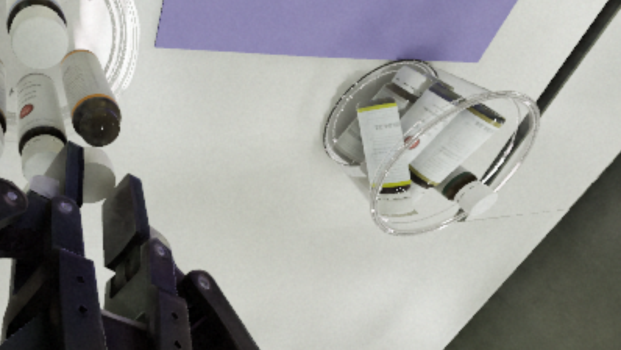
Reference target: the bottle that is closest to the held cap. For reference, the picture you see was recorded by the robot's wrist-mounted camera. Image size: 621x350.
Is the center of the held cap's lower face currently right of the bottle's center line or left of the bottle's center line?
left

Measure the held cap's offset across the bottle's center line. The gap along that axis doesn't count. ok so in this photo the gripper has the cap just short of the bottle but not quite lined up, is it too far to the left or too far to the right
too far to the left

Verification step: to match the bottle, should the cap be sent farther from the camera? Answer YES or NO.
NO

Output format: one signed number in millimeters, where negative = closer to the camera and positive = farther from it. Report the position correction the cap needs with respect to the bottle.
-6

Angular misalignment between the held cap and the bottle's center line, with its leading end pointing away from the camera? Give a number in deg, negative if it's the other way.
4.7
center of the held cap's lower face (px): x=87, y=166
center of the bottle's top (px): x=100, y=130
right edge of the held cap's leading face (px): x=110, y=159
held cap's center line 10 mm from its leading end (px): x=90, y=179
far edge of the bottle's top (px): x=105, y=146
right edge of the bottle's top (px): x=119, y=125
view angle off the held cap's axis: 34.5°
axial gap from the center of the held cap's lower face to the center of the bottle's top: 14 mm
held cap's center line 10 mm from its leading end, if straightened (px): x=91, y=180
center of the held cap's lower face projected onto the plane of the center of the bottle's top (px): x=82, y=147
